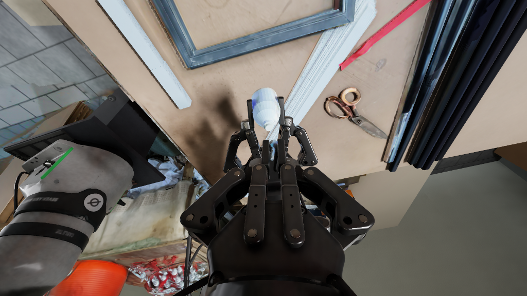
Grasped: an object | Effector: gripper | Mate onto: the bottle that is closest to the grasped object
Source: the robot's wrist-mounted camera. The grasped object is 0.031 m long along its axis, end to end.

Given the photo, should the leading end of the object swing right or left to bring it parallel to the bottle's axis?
Left

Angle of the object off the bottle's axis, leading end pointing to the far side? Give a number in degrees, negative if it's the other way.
22

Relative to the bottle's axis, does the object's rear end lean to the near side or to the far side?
Near side
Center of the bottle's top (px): [269, 128]
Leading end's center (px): [273, 145]
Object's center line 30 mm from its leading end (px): [271, 158]
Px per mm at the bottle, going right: 0.8
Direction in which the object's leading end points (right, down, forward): [0.10, -0.40, 0.91]
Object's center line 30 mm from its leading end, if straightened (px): [277, 166]
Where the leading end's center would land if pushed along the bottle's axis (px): [270, 127]
